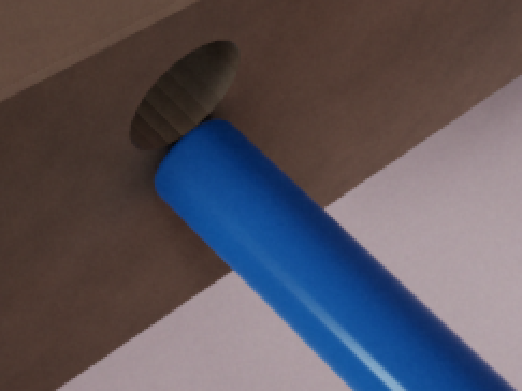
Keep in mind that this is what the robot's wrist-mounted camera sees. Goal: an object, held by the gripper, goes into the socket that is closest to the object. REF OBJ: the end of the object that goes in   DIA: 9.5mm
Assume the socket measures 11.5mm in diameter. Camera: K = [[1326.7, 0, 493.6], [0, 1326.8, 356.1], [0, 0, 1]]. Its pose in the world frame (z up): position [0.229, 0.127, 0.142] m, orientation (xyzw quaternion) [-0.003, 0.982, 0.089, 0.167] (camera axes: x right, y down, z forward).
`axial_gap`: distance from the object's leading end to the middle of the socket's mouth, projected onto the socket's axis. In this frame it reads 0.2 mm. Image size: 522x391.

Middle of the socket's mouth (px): [186, 96]
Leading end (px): [187, 152]
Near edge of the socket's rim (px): [164, 72]
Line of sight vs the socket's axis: 66 degrees
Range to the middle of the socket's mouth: 11.1 cm
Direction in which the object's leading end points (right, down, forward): [-0.72, -0.69, 0.10]
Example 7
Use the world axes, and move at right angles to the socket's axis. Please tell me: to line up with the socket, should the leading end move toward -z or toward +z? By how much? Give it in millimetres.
6.1 mm +z
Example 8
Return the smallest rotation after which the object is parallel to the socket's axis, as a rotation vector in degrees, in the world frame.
[1, 1, 0]
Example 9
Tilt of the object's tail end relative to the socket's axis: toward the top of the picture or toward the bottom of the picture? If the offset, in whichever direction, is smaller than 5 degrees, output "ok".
ok
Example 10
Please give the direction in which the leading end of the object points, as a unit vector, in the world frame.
[0.73, -0.68, 0.02]
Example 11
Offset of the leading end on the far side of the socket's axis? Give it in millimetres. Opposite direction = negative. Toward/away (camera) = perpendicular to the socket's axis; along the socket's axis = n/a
8.0
